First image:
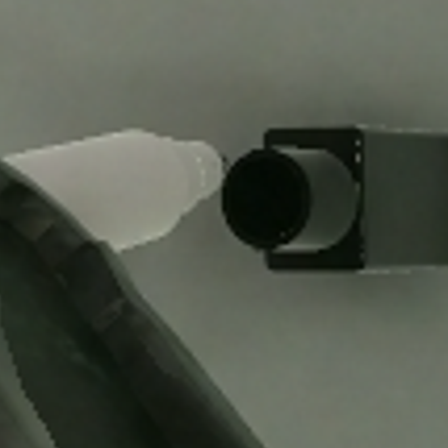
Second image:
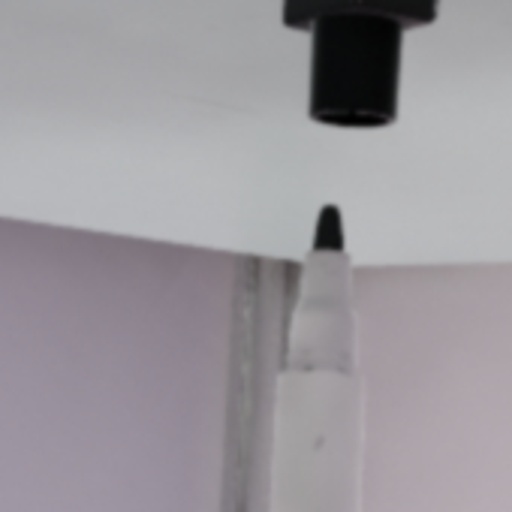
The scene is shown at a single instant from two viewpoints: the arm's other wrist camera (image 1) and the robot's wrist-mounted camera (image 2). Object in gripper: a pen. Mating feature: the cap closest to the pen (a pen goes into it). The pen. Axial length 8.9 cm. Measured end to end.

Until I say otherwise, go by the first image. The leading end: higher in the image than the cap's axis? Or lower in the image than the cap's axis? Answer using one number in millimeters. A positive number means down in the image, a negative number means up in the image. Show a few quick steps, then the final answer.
Leading end at (220,163), cap at (265,198)
Gap along the axis ≈ 8.8 mm
Pushed straight in, it lands at (264,164)
Its miss has a component of 34.1 px up in the image
Scale that way ≈ 11.02 px/mm
Offset = 34.1 / 11.02 = 3.1 mm
So: -3.1

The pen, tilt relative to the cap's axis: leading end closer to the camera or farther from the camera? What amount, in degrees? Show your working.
Leading end at (220,163)
20 mm back along its center line: (128,187)
If it were straight, that would be at (107,159)
The difference has a component of 19.7 px closer to the camera
At about 10.75 px/mm, that's 19.7 / 10.75 = 1.8 mm
Its tail end leans asin(1.8 / 20) = 5° that way, so its leading end points farther from the camera
So: farther, 5°

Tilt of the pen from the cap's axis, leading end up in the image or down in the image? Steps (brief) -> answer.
Leading end at (220,163)
20 mm back along its center line: (128,187)
If it were straight, that would be at (107,159)
The difference has a component of 27.7 px down in the image
At about 12.3 px/mm, that's 27.7 / 12.3 = 2.3 mm
Its tail end leans asin(2.3 / 20) = 7° that way, so its leading end points up in the image
So: up
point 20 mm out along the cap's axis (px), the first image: (159,198)
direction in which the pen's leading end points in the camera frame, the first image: [0.43, 0.01, 0.90]
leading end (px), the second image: (330,206)
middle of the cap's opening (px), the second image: (352,119)
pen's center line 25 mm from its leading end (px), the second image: (318,442)
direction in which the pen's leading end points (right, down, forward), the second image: [0.05, -0.99, 0.16]
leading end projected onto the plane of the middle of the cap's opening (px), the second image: (334,123)
